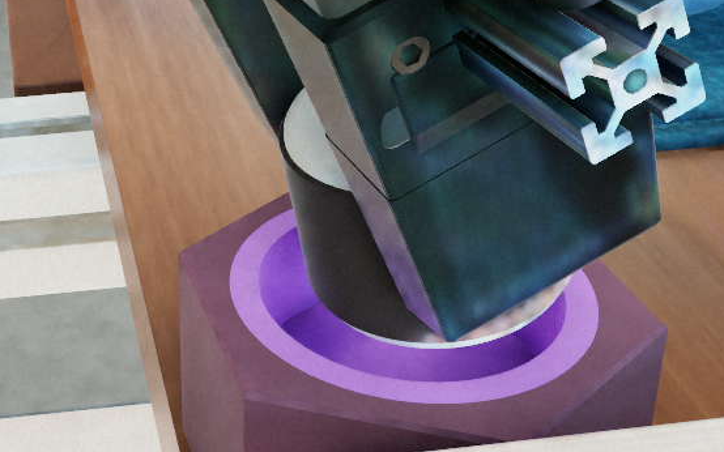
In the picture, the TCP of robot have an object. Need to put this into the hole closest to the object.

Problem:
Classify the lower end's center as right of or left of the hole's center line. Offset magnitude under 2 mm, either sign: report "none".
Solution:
Right
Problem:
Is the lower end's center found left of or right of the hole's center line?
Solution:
Right
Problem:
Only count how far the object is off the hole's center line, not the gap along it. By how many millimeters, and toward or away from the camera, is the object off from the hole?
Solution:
1.7 mm toward the camera.
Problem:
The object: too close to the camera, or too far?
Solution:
Too close
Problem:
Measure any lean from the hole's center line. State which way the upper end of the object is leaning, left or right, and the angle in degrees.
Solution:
Left, 10 degrees
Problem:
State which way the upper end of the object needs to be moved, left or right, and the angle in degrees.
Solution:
Right, 10 degrees
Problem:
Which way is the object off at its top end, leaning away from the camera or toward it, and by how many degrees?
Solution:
Toward the camera, 6°
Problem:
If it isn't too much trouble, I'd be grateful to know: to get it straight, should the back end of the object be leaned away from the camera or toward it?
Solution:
Away
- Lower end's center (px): [439, 268]
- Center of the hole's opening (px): [408, 284]
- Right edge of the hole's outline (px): [566, 303]
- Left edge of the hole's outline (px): [259, 267]
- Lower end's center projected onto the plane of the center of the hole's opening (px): [437, 295]
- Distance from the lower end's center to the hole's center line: 4.0 mm
